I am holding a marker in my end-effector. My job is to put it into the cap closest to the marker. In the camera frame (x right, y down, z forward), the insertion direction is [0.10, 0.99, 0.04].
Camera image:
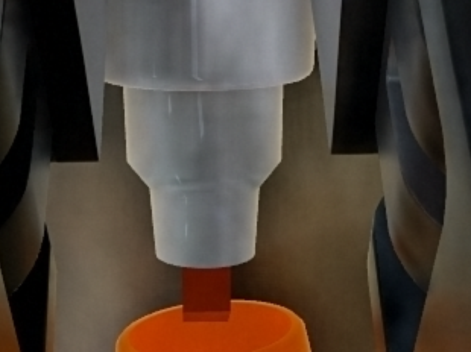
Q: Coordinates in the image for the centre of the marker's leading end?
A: [206, 328]
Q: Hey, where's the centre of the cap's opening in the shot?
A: [209, 329]
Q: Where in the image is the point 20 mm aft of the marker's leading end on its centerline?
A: [202, 61]
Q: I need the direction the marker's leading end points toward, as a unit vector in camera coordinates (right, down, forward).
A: [0.02, 1.00, 0.06]
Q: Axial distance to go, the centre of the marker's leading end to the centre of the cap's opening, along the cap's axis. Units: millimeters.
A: 1.9 mm
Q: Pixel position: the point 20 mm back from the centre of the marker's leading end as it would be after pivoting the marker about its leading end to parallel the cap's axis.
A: [178, 62]
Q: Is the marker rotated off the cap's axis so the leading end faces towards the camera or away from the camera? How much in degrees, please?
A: away, 1°
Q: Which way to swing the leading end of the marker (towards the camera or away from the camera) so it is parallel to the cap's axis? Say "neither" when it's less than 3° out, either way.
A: neither
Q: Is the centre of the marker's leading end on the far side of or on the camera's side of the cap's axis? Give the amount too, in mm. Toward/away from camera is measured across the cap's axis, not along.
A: camera's side, 5.2 mm
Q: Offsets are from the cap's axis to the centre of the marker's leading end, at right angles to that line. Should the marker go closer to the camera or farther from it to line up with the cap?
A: Farther
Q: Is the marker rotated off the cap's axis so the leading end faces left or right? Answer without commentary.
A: left
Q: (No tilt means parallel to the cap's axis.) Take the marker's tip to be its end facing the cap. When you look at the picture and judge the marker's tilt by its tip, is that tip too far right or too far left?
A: The tip is too far left.
